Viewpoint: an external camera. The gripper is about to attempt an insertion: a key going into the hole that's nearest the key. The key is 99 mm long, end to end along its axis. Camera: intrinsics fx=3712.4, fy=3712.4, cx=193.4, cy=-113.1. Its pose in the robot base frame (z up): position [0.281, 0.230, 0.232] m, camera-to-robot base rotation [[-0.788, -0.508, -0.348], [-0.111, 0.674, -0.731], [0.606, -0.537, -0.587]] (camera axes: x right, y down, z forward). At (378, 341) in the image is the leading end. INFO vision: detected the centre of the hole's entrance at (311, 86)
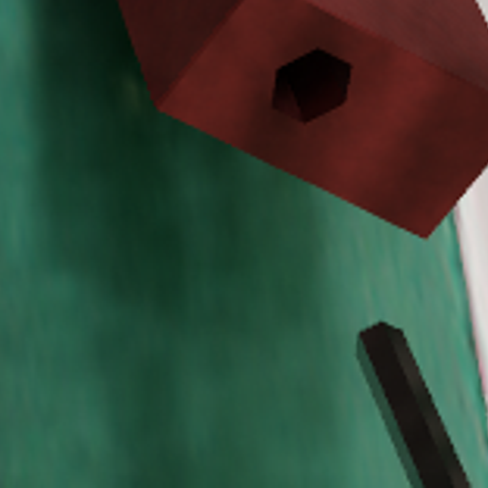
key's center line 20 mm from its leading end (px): (432, 465)
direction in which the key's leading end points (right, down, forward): [-0.22, -0.50, 0.84]
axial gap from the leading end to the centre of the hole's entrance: 32.5 mm
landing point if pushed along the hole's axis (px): (307, 158)
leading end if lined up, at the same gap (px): (383, 267)
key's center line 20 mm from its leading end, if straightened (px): (427, 468)

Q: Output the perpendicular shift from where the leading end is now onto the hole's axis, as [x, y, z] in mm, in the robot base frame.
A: [5.7, -1.9, 7.5]

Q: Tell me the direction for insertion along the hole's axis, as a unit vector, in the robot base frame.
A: [0.13, -0.93, -0.33]

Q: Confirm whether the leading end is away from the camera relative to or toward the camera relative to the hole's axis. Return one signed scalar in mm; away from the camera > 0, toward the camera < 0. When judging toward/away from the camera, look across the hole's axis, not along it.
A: 9.0

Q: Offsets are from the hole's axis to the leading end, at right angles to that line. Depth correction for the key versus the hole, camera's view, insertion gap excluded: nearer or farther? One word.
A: nearer

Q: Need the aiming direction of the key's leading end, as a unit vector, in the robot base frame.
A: [0.14, -0.92, -0.36]
